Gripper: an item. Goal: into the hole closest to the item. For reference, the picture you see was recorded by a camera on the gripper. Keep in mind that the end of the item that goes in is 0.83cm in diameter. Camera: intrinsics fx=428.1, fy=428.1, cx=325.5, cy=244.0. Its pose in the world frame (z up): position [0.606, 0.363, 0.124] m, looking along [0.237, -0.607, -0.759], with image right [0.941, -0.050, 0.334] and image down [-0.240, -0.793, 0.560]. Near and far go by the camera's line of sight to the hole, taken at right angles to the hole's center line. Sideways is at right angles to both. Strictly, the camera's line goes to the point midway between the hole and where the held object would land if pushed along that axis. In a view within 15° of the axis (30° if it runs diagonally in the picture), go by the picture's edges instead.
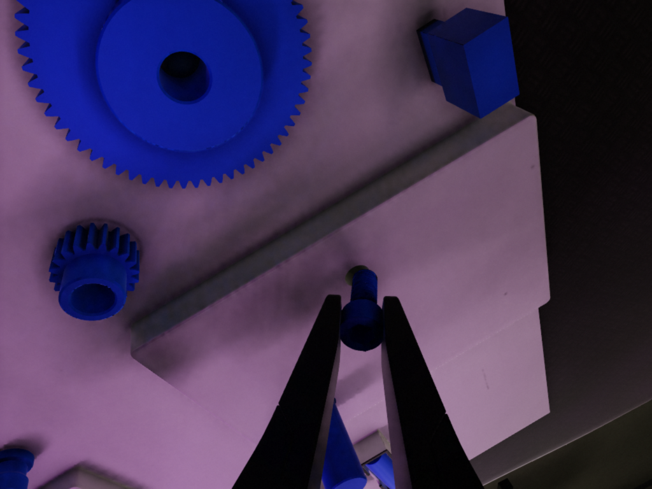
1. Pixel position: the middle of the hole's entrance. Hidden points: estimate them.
(357, 275)
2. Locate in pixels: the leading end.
(365, 278)
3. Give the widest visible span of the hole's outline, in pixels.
26 px
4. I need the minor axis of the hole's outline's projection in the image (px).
18 px
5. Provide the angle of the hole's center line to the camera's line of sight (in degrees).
46°
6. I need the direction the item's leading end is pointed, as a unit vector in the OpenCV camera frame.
[0.13, -0.49, 0.86]
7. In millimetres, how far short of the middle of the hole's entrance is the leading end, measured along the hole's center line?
5.7 mm
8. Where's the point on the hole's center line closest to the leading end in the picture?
(364, 286)
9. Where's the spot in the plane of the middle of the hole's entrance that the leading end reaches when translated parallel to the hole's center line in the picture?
(358, 268)
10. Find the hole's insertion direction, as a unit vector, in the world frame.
[0.00, 0.00, -1.00]
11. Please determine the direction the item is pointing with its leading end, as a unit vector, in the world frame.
[0.44, -0.14, -0.89]
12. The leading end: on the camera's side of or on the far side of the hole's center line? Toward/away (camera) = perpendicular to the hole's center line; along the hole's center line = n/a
Camera's side
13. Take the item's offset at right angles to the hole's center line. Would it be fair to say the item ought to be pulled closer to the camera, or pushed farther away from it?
pushed
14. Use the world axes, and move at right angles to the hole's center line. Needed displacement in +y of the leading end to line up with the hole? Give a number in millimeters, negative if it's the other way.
-3.4
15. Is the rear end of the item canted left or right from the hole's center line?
Left
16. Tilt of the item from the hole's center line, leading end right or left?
Right
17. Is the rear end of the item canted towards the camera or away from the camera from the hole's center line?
Towards
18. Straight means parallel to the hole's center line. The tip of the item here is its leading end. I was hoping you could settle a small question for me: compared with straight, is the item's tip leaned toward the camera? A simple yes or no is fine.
No
